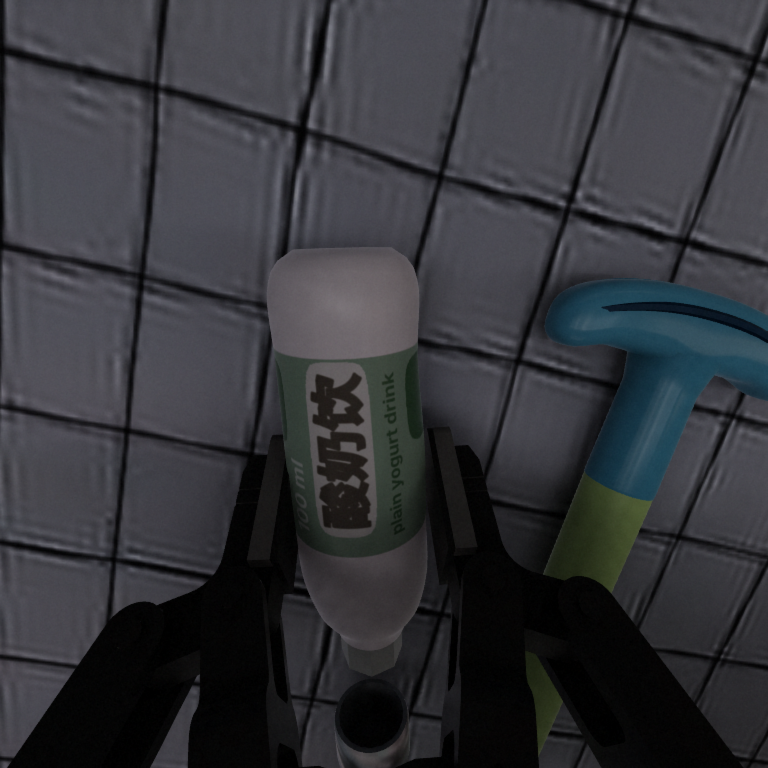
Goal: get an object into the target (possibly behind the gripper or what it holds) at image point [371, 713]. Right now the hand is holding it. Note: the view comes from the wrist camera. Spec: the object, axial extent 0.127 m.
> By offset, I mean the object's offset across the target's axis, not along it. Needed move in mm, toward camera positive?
4.3 mm
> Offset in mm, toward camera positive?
-4.3 mm
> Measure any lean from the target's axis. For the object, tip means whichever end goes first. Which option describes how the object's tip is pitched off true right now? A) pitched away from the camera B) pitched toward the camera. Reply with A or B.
A
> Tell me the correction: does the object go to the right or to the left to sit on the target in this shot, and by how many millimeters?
To the left, 2.2 millimeters
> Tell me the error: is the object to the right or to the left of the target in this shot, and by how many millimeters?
To the right, 2.2 millimeters
